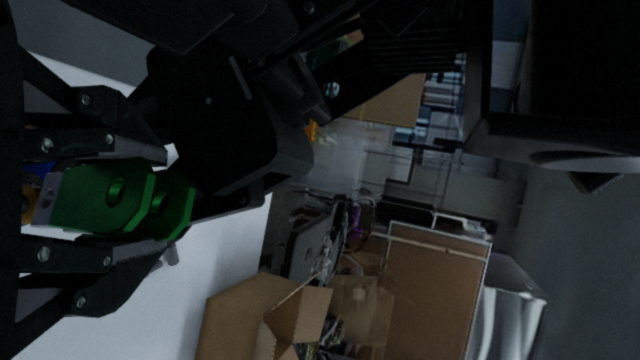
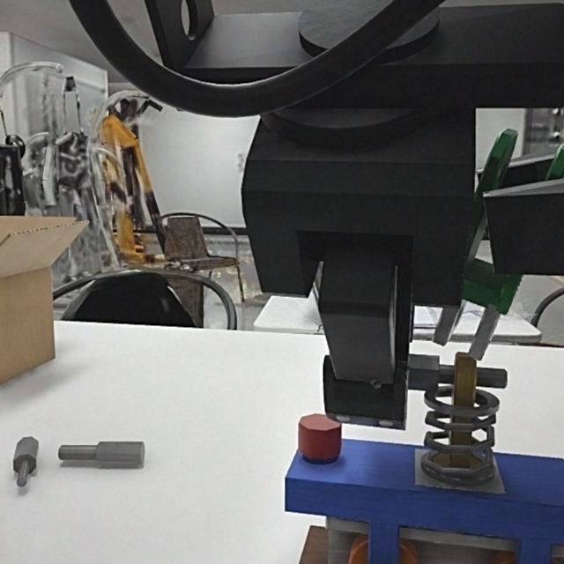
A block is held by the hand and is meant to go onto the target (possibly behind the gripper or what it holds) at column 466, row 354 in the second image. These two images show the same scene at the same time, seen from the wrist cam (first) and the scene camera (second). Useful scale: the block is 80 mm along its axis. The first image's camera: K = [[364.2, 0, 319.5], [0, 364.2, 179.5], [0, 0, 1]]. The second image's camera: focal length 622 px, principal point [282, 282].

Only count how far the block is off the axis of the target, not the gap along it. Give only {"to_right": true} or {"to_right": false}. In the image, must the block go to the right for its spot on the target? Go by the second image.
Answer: {"to_right": true}
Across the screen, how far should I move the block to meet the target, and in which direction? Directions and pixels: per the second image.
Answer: 2 mm to the right
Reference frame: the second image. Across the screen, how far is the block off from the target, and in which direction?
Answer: 2 mm to the left
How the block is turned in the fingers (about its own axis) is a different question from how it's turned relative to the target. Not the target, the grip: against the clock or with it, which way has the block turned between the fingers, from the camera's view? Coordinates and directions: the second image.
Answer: with
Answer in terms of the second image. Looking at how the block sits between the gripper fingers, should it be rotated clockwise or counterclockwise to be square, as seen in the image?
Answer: Counterclockwise
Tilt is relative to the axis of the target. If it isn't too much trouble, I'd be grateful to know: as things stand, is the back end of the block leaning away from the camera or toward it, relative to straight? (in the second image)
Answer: Toward
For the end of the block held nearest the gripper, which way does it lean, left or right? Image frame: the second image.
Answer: right
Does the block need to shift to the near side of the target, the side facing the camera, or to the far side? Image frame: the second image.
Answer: far
